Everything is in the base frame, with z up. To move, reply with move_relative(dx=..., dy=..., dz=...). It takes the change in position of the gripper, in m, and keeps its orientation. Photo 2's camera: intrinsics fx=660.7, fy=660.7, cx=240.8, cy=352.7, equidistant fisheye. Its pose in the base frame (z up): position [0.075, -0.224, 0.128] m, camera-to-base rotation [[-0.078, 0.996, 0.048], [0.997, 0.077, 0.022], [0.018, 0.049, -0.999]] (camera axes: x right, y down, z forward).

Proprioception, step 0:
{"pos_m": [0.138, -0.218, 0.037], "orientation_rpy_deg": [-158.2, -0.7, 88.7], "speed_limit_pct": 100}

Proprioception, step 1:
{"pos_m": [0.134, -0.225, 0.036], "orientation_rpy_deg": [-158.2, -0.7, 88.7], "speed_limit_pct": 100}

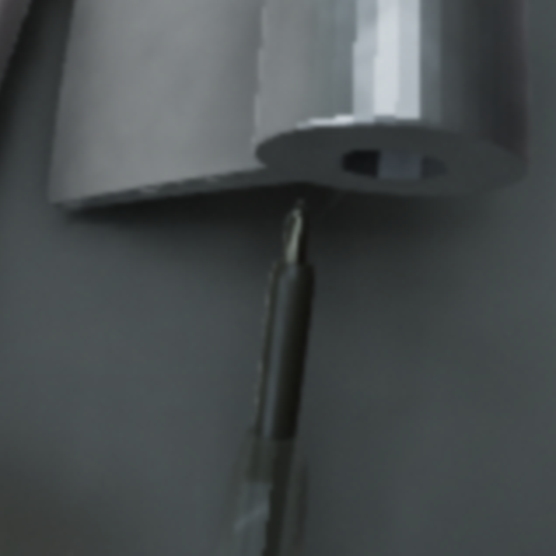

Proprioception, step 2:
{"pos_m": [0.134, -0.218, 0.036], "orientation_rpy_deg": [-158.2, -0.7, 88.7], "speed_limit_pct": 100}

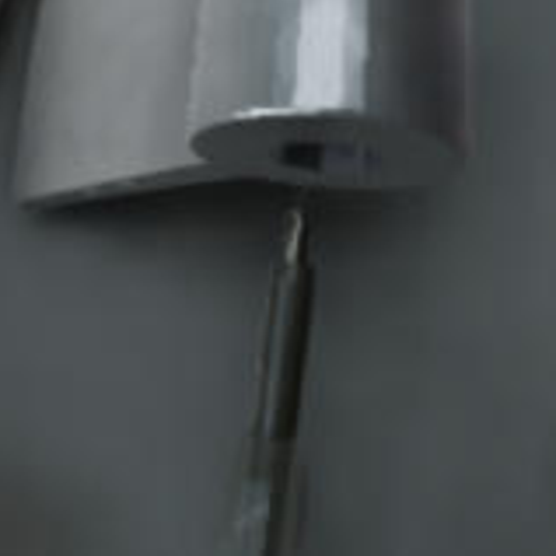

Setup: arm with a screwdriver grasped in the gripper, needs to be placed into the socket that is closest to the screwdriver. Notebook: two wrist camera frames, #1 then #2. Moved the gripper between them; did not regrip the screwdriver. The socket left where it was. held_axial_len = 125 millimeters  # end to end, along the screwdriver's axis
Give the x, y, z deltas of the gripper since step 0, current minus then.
[-0.004, 0.000, -0.001]
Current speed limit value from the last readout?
100%
